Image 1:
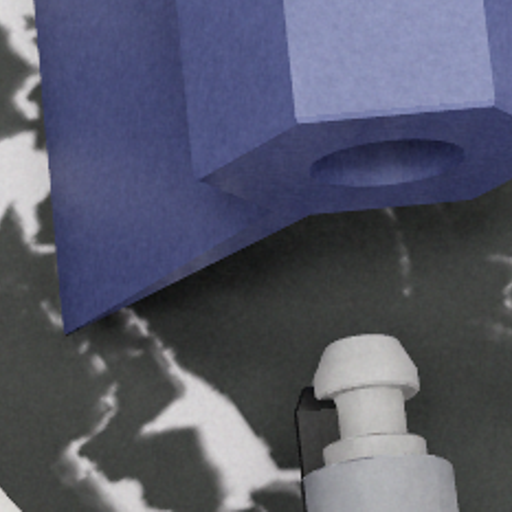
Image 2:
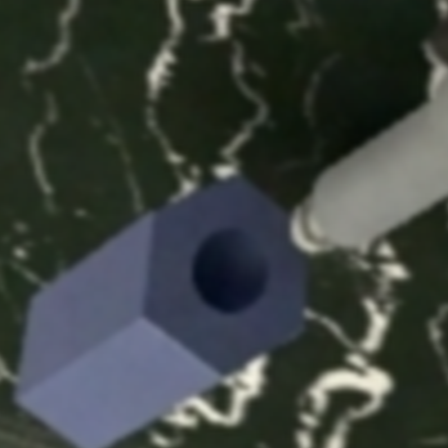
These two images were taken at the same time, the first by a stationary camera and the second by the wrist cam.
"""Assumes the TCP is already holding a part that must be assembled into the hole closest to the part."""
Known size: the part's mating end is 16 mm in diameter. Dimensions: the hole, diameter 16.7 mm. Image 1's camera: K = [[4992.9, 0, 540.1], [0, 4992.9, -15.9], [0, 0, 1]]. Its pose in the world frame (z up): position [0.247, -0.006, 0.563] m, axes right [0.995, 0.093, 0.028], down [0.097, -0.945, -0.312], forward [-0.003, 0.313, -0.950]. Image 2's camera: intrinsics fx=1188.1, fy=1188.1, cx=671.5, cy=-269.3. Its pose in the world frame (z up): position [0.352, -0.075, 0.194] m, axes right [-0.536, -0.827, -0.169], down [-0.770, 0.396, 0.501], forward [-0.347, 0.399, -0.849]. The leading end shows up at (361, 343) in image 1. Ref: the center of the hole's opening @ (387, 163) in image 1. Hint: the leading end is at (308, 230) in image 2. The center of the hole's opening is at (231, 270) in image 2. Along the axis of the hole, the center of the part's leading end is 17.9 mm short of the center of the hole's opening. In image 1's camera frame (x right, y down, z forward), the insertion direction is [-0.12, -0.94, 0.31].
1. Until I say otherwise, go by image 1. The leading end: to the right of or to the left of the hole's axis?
Left
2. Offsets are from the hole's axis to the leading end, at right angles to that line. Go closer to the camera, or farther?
Closer.
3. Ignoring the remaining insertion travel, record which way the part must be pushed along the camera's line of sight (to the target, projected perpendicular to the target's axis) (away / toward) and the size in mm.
Toward, 5.0 mm
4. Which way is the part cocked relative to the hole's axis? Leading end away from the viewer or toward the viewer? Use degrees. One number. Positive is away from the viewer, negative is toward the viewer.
1
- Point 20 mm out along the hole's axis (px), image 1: (408, 346)
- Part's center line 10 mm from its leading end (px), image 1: (371, 436)
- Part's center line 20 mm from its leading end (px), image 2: (364, 195)
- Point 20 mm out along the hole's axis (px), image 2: (284, 235)
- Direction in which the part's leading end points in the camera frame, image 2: [-0.69, 0.54, 0.48]
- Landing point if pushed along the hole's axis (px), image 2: (260, 261)
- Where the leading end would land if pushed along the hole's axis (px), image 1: (343, 181)
